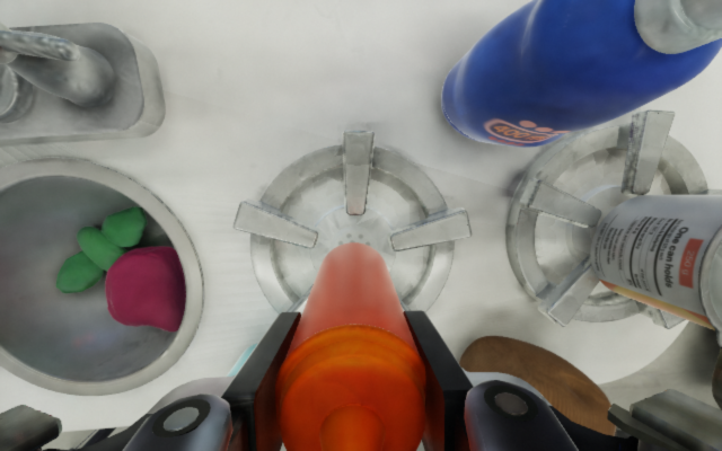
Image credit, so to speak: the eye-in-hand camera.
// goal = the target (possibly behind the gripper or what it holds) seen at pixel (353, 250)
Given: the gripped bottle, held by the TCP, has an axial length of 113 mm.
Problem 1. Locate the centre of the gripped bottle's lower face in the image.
(353, 275)
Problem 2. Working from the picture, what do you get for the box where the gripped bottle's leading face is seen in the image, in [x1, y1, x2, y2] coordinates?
[319, 242, 387, 307]
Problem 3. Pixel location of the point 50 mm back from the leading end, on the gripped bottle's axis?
(353, 321)
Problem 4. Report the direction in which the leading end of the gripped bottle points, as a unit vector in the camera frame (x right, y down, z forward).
[-0.02, -0.13, 0.99]
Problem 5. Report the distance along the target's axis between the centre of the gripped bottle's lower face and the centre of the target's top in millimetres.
Can't tell exactly from nearly end-on: roughly 16 to 34 mm. A look from the side would help.
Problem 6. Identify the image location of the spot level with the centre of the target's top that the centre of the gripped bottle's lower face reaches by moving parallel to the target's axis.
(353, 258)
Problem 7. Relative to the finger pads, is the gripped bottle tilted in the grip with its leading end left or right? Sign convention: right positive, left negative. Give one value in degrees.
-0.4
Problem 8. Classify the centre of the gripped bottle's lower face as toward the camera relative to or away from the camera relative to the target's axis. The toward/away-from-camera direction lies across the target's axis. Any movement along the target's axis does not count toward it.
away
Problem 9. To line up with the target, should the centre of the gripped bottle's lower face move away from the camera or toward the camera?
toward
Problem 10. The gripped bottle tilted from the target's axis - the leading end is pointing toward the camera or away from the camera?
away
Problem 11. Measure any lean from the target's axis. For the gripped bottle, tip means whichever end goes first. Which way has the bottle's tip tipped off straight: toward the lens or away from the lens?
Away from the lens, by 1.8°.
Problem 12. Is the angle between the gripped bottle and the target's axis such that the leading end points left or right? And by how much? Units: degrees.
right, 0.6 degrees
